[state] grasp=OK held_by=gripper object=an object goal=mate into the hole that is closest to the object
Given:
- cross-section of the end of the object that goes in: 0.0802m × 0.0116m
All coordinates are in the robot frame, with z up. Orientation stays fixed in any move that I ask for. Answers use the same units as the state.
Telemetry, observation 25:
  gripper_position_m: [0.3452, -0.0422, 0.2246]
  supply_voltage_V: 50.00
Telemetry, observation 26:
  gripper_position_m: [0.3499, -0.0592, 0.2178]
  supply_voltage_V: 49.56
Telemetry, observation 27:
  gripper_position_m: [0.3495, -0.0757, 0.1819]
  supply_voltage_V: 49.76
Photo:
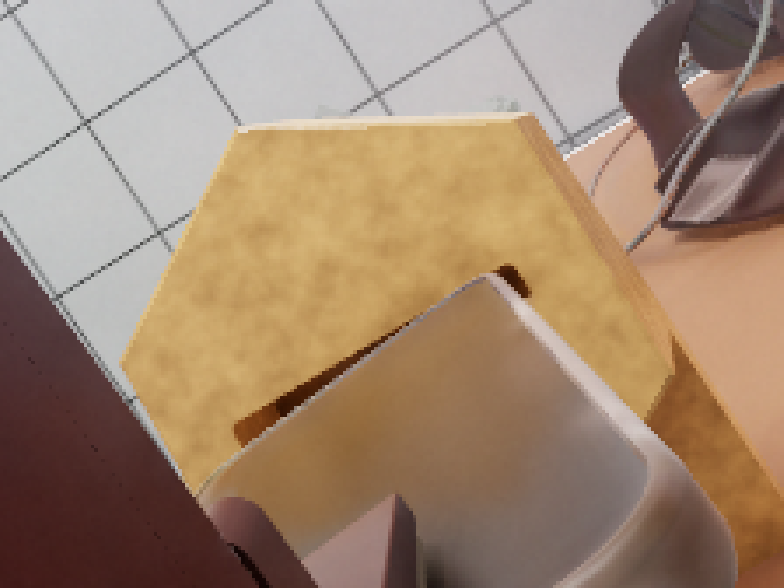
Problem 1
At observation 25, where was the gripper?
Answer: [0.3452, -0.0422, 0.2246]
